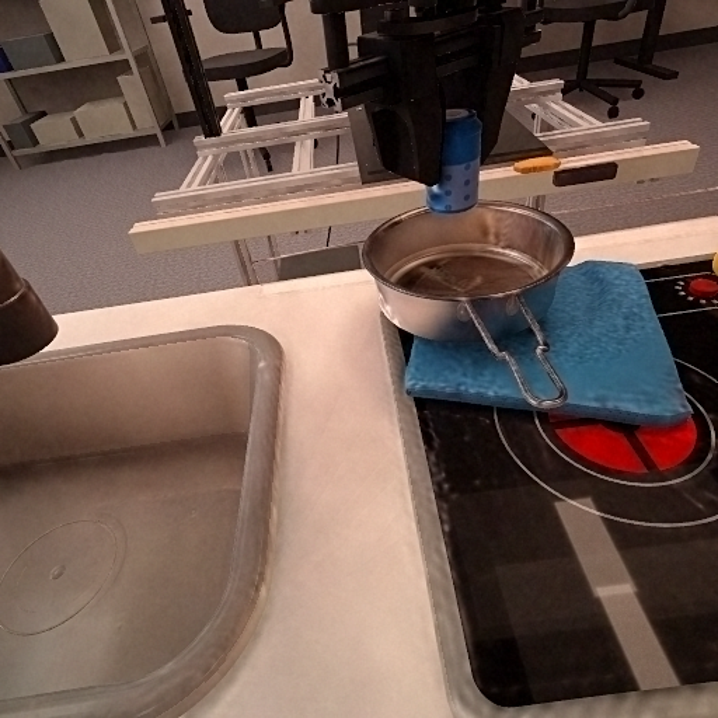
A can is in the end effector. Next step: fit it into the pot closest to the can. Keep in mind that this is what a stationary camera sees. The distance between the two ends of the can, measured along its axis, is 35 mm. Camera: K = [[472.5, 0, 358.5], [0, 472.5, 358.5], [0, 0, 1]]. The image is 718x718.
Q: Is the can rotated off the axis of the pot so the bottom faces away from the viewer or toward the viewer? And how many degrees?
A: Away, 1°
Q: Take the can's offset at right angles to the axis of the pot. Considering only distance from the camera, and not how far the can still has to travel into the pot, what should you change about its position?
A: Move it farther from the camera
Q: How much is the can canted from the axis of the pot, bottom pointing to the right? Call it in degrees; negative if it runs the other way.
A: 0
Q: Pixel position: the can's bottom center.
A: (451,203)
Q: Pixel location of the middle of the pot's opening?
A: (462,241)
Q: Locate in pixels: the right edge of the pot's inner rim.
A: (564,237)
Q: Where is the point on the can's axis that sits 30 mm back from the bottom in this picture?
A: (452,127)
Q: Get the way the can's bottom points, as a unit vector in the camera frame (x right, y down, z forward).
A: [0.12, 0.75, 0.65]
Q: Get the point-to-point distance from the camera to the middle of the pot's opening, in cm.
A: 23.9 cm
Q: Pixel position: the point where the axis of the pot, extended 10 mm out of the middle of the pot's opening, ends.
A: (463,221)
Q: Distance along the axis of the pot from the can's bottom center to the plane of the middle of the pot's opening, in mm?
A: 26.2 mm
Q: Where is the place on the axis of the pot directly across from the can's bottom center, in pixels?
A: (463,187)
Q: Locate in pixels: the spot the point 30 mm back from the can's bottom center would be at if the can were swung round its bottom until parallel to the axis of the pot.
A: (451,127)
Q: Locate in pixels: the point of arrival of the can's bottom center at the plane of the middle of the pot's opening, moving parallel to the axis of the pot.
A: (451,258)
